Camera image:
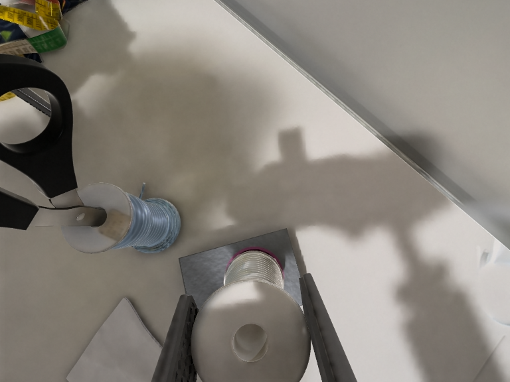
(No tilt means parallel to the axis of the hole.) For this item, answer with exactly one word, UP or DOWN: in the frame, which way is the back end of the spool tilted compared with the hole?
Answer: DOWN
